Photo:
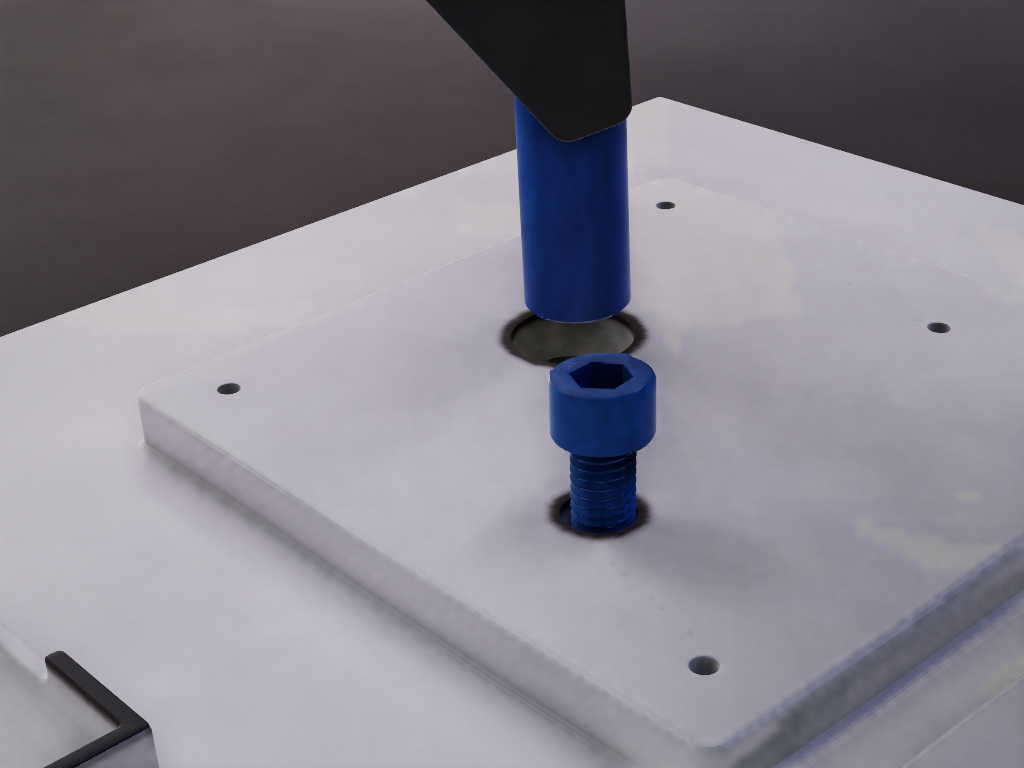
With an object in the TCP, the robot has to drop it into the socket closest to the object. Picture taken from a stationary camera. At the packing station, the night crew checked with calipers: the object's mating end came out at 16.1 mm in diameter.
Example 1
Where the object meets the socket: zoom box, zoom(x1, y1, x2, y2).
zoom(460, 100, 780, 420)
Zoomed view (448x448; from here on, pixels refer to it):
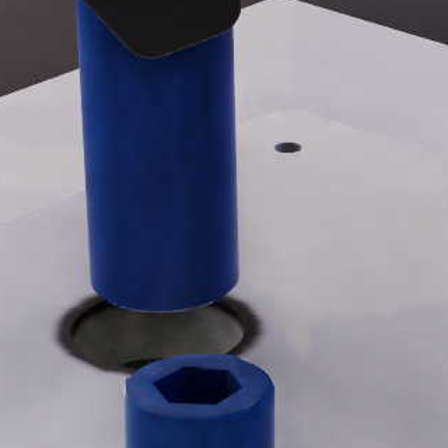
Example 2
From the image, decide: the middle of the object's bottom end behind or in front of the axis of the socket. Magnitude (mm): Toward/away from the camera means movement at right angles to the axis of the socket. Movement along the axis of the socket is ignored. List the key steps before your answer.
Bottom at (164, 282), socket at (157, 328)
Gap along the axis ≈ 3.3 mm
Pushed straight in, it lands at (165, 310)
Its miss has a component of 17.8 px away from the viewer
Scale that way ≈ 4.2 px/mm
Offset = 17.8 / 4.2 = 4.2 mm
Answer: 4.2 mm behind
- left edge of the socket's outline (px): (71, 331)
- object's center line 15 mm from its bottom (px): (160, 151)
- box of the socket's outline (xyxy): [72, 291, 243, 368]
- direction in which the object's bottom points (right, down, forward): [0.05, 0.88, 0.47]
